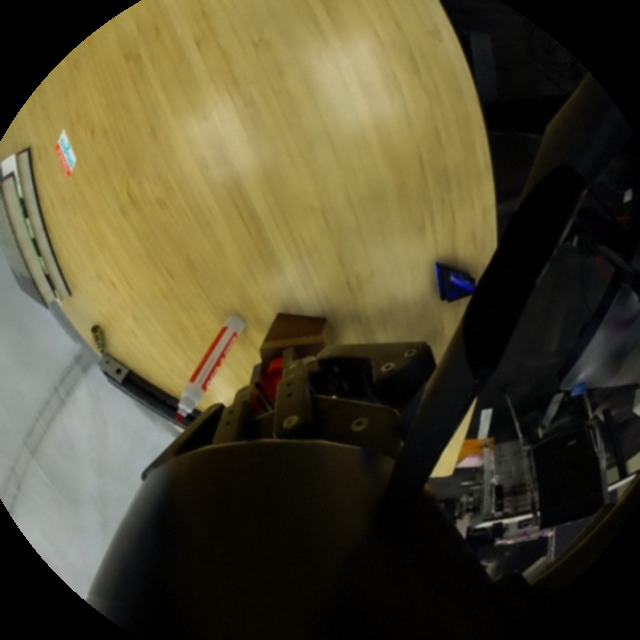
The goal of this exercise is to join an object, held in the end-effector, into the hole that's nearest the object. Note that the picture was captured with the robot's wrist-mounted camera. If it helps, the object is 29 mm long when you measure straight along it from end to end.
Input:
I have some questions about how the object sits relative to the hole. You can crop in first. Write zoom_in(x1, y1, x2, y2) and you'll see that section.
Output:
zoom_in(250, 310, 350, 410)
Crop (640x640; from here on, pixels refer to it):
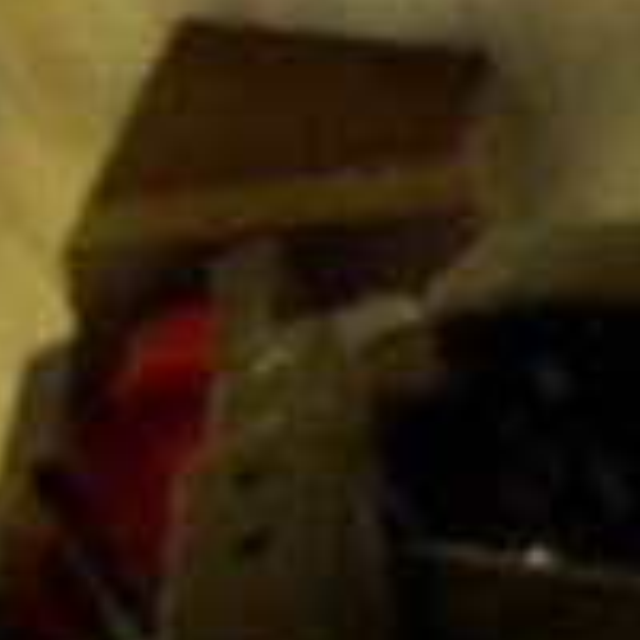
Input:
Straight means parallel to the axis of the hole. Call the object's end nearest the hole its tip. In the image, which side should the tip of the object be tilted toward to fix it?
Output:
Right
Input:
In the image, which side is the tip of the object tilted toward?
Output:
Left
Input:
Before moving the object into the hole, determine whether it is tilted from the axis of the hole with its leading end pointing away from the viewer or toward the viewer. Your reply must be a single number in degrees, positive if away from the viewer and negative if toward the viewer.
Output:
0
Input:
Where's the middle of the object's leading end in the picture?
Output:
(197, 367)
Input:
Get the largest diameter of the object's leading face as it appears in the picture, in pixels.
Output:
140 px
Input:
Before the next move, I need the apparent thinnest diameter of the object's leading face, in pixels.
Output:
129 px
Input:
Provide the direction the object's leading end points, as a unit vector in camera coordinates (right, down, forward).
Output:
[-0.15, -0.19, 0.97]
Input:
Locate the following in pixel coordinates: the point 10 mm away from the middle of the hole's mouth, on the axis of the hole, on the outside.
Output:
(196, 396)
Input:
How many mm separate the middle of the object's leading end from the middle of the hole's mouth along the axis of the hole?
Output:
1.2 mm
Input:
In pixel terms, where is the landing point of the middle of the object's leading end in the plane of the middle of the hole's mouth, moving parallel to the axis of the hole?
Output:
(197, 363)
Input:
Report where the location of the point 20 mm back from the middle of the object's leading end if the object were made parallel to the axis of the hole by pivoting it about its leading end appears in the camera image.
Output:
(186, 438)
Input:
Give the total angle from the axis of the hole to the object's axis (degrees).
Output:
3°
